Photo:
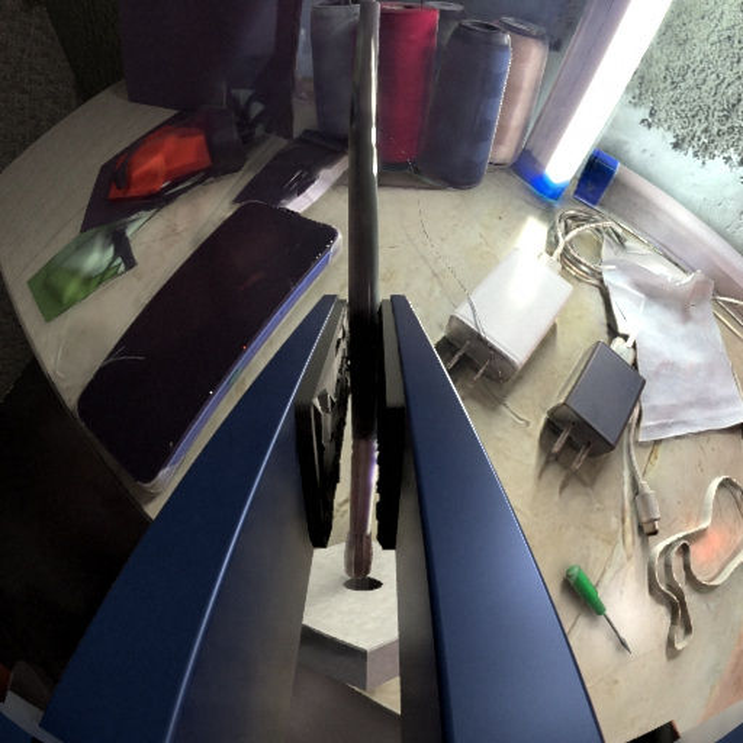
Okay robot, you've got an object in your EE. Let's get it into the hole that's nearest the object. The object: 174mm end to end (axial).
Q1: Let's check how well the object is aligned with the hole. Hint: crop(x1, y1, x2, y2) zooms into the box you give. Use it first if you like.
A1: crop(270, 470, 420, 620)
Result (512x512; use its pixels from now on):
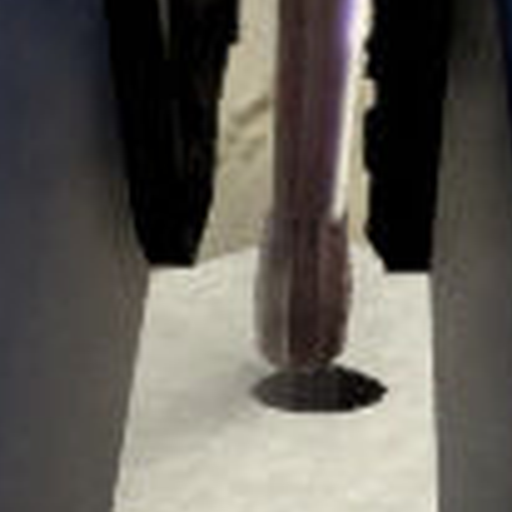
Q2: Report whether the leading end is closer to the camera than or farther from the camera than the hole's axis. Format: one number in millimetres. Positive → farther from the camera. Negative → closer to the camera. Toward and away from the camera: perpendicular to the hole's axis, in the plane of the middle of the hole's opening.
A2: 2.1
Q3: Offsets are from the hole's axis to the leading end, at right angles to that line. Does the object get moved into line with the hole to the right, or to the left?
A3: right
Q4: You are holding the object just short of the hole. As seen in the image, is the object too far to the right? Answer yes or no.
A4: No
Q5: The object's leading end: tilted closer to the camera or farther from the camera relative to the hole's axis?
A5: Farther
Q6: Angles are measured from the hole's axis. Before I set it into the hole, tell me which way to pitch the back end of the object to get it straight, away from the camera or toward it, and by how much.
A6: Away from the camera by 3°
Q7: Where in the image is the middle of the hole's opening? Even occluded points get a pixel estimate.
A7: (318, 388)
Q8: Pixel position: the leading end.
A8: (300, 365)
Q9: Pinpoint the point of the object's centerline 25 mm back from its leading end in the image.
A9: (302, 125)
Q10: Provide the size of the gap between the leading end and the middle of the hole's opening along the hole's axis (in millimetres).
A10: 1.0 mm
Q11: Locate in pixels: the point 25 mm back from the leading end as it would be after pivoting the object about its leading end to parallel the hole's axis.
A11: (301, 117)
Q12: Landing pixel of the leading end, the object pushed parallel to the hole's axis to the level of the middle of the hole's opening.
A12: (300, 374)
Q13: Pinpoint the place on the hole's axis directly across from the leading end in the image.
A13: (318, 380)
